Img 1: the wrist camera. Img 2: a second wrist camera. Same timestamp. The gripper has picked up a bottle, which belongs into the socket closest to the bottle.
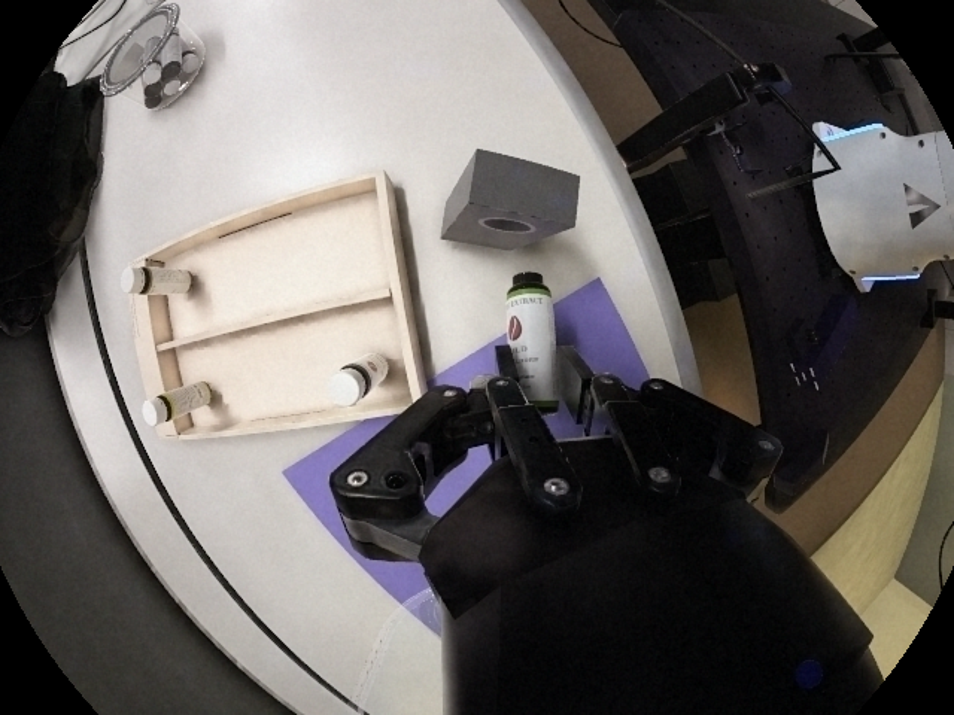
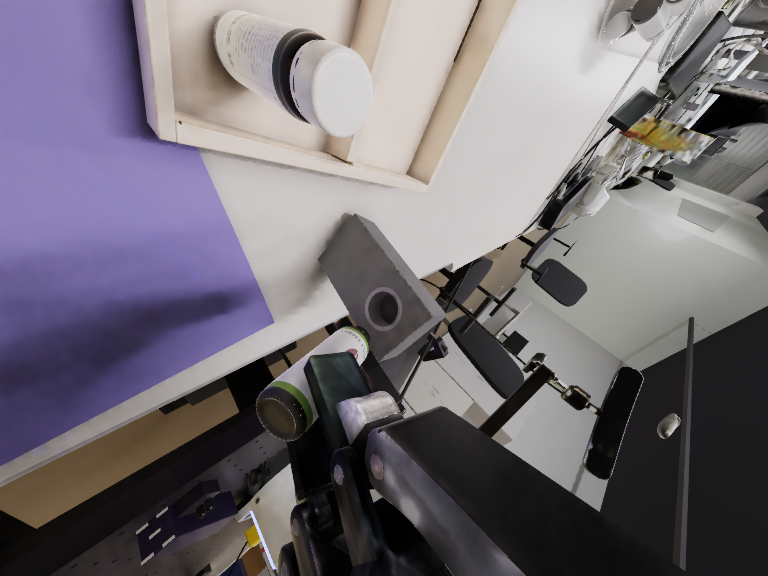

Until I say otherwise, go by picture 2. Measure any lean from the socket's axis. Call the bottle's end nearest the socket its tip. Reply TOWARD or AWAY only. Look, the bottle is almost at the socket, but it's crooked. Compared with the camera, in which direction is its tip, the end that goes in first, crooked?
AWAY

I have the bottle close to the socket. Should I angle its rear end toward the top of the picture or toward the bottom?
Top
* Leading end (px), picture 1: x=527, y=278
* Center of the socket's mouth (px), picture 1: x=507, y=225
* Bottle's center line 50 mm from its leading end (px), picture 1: x=533, y=373
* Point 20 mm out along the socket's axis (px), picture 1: x=502, y=260
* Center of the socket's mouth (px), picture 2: x=382, y=308
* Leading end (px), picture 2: x=358, y=337
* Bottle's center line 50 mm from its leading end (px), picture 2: x=309, y=385
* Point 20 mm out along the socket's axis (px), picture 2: x=366, y=309
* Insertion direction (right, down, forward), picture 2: [0.53, 0.07, 0.84]
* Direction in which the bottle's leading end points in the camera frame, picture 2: [0.35, -0.26, 0.90]
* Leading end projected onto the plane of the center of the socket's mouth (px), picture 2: x=383, y=333
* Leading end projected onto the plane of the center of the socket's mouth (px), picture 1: x=534, y=225

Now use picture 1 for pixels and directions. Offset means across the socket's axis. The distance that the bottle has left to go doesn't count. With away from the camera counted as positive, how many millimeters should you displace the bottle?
10.3 mm

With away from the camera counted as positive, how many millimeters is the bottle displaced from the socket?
-10.3 mm

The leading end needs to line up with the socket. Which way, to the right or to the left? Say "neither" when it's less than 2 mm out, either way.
Left

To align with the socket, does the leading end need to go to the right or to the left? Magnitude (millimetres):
Left, 14.6 mm
